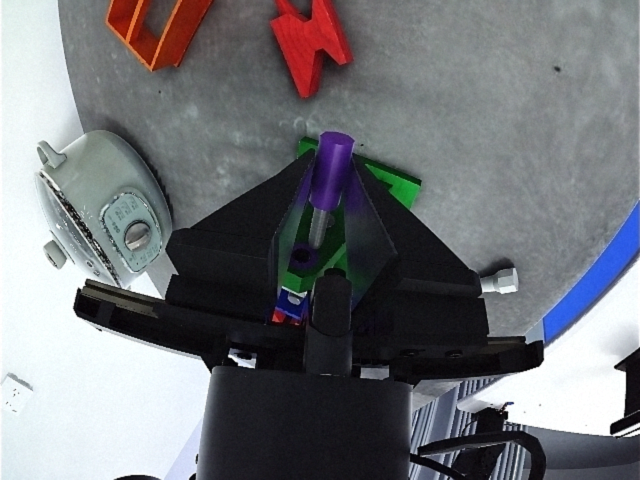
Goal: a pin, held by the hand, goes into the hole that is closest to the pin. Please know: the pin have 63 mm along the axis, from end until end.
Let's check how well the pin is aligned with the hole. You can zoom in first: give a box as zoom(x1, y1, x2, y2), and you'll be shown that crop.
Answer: zoom(270, 190, 370, 290)
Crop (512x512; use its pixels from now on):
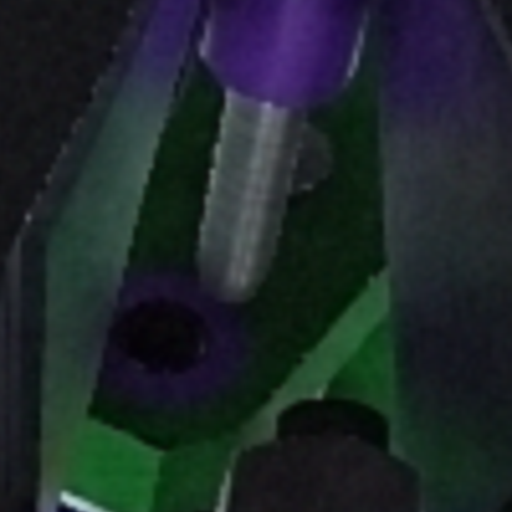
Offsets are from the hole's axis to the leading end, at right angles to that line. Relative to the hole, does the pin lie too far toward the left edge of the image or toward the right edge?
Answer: It lies too far toward the right edge.
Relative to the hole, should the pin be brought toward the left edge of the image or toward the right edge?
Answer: It should be brought toward the left edge.
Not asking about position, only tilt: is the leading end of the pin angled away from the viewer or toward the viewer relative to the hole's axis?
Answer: Toward
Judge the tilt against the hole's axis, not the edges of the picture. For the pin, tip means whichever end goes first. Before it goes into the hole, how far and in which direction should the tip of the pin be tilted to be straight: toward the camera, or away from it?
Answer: 5° away from the camera
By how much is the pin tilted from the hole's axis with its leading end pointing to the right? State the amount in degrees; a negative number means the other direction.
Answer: 0
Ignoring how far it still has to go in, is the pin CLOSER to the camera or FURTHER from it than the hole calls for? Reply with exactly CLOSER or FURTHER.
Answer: FURTHER
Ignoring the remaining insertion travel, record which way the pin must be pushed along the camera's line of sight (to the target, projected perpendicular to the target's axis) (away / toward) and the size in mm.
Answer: Toward, 7 mm
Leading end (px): [228, 286]
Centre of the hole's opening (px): [163, 336]
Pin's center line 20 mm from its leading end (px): [259, 139]
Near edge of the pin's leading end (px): [224, 307]
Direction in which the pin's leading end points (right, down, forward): [-0.17, 0.74, 0.66]
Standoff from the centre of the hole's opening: 2 mm
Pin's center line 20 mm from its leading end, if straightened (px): [257, 149]
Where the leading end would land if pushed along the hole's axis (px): [225, 298]
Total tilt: 5 degrees
